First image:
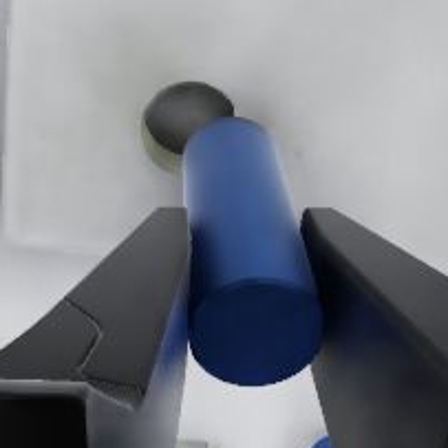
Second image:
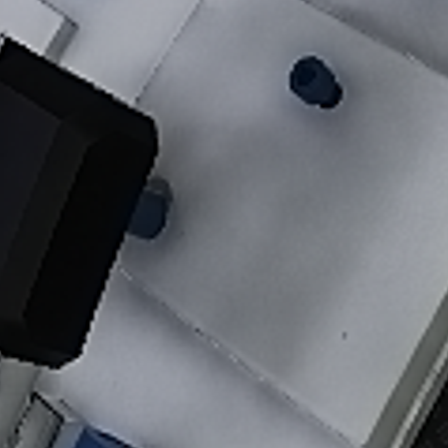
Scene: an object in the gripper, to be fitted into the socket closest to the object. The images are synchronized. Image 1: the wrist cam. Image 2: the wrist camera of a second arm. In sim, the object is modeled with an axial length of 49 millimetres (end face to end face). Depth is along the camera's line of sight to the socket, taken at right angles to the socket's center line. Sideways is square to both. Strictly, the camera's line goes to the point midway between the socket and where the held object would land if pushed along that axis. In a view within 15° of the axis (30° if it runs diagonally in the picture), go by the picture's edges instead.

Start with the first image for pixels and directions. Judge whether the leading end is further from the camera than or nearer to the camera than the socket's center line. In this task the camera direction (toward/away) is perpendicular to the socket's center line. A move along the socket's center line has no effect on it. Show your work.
The first image: leading end at (230, 159), socket at (190, 130)
The second image: leading end at (150, 215), socket at (151, 202)
Let g be the gap along the axis, d the offset away from the first image's camera, and s the offset to the right in the first image
s ≈ 5.7 mm
In the first image it looks 5.5 mm out along the axis: 0.25 g + 0.97 d - 0.08 s = 5.5
In the second image it looks -1.7 mm out along the axis: 0.71 g - 0.15 d - 0.69 s = -1.7
Solving: g = 4.2 mm, d = 5.1 mm
Final answer: Further
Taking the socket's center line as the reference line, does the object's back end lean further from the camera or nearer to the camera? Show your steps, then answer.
If it were straight, the object would be seen about 17° from end-on
It's seen about 25° from end-on
Its back end leans 25 - 17 = 8° further from the camera, so its leading end points nearer to the camera
Final answer: Further
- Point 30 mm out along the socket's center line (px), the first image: (195, 185)
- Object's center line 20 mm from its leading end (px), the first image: (239, 217)
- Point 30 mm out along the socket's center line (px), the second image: (95, 164)
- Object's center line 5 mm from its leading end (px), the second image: (140, 211)
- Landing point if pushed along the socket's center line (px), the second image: (158, 220)
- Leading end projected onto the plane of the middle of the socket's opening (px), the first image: (228, 152)
